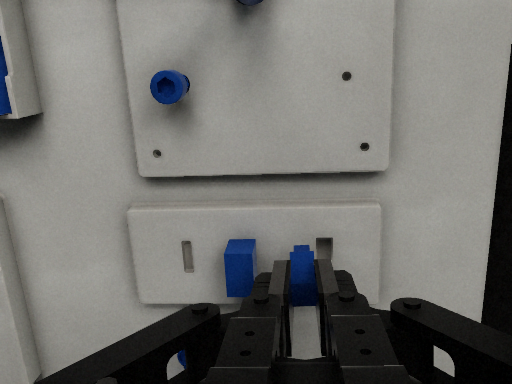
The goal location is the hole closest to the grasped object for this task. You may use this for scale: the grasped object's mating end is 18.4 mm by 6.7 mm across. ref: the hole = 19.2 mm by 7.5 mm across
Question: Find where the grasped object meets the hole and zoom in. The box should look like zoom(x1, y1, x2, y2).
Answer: zoom(240, 200, 350, 310)
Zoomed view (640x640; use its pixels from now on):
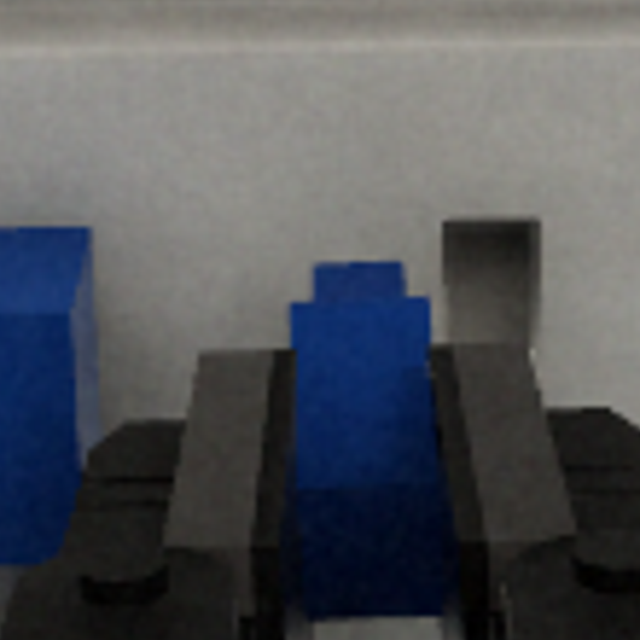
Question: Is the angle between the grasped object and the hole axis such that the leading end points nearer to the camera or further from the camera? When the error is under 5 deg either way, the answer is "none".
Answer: none
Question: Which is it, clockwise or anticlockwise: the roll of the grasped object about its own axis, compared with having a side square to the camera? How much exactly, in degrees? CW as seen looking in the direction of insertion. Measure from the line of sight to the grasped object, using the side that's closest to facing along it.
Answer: 1 deg anticlockwise
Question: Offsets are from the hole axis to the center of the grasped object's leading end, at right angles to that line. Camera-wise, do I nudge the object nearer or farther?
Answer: farther
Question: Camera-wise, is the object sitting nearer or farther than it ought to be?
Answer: nearer
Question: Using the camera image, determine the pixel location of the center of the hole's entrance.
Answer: (494, 333)
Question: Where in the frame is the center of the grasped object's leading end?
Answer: (364, 376)
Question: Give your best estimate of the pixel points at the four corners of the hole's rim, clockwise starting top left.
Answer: (442, 222), (539, 219), (544, 441), (450, 443)
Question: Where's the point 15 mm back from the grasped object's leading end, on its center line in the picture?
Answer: (368, 473)
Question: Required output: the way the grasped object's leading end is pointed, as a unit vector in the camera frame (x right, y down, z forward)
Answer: [0.08, -0.29, 0.95]
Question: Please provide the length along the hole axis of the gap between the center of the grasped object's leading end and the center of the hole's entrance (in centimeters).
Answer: 1.37
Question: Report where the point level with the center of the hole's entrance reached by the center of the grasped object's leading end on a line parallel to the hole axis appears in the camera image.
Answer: (363, 298)
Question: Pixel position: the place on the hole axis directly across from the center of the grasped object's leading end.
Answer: (504, 413)
